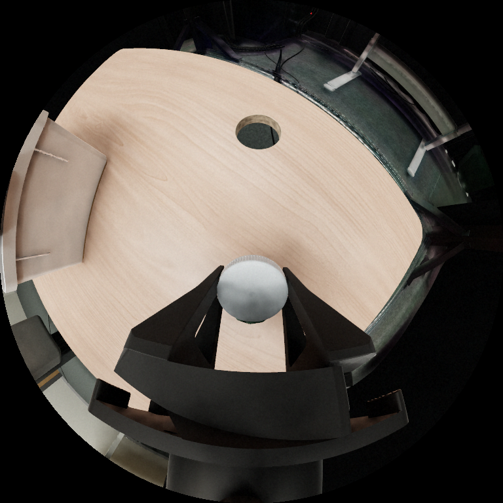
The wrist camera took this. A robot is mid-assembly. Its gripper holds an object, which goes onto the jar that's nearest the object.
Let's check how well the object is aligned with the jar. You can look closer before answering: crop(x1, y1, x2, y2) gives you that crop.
crop(170, 190, 340, 360)
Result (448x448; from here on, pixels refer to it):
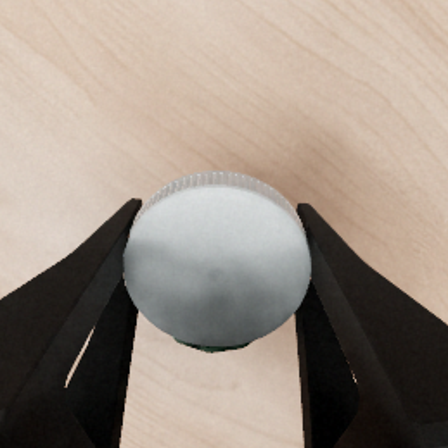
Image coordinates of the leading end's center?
(217, 255)
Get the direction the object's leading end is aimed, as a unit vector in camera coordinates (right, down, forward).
[0.03, -0.30, 0.95]
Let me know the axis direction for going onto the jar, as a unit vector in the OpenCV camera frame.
[0.01, -0.08, 1.00]
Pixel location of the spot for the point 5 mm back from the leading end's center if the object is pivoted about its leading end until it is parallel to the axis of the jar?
(217, 261)
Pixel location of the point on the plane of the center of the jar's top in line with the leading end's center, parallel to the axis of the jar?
(217, 244)
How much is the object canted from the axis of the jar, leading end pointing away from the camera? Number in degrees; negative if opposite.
-13
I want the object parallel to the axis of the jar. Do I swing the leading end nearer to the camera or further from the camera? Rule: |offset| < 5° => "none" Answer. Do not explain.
Further
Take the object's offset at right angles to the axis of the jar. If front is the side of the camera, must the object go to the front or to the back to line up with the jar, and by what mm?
To the back, 13 mm.
